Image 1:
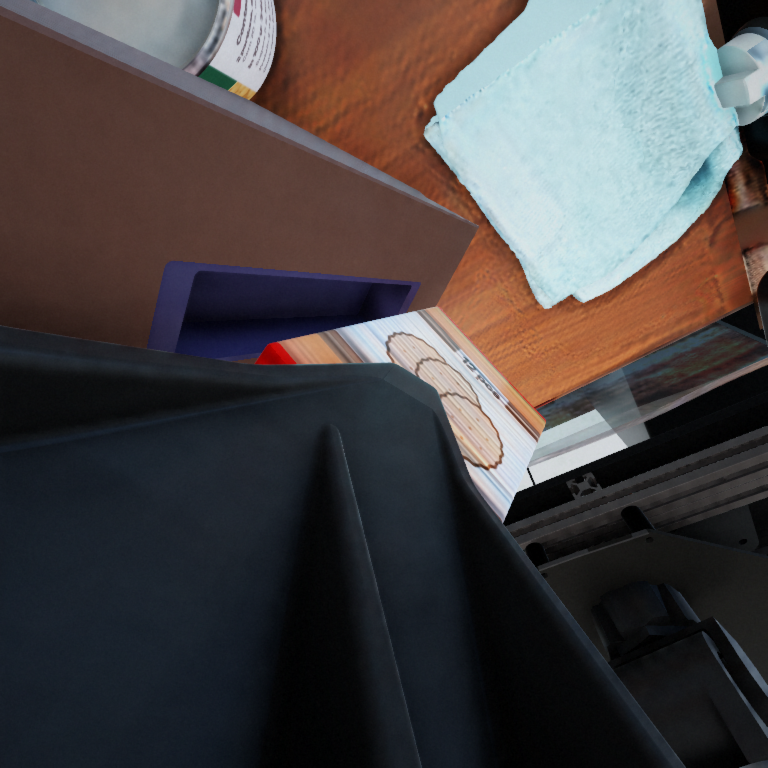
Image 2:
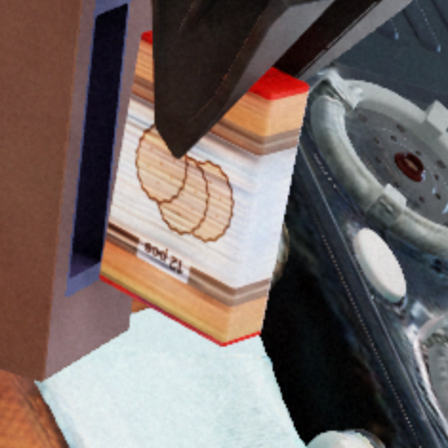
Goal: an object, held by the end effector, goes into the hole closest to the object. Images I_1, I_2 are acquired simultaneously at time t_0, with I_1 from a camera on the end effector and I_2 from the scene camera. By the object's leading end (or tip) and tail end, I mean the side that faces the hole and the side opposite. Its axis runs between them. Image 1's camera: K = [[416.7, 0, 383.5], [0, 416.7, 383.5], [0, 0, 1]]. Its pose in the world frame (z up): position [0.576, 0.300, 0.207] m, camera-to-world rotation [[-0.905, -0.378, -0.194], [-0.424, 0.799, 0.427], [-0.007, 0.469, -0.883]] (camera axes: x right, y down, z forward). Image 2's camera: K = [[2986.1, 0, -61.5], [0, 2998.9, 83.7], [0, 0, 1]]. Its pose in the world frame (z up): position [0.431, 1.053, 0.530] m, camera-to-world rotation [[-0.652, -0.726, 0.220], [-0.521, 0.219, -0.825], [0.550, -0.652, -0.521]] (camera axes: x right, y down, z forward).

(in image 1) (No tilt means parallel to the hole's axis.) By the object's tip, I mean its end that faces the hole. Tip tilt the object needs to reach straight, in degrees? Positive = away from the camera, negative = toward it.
+11°
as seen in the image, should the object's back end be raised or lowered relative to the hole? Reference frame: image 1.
it should be raised.
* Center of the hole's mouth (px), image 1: (324, 314)
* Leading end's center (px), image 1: (360, 340)
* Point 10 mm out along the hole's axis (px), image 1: (352, 335)
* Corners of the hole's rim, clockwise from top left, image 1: (195, 270), (412, 285), (387, 335), (171, 364)
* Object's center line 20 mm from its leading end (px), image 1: (415, 402)
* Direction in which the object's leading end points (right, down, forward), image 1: [-0.65, -0.74, 0.15]
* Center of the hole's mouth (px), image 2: (98, 141)
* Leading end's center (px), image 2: (138, 152)
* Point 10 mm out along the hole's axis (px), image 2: (129, 149)
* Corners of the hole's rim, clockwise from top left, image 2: (95, 15), (128, 2), (101, 261), (69, 279)
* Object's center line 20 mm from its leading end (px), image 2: (190, 179)
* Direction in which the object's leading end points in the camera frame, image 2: [-0.68, -0.36, 0.64]
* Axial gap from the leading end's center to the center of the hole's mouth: 12.6 mm
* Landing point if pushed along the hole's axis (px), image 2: (98, 141)
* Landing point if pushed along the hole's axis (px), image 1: (324, 313)
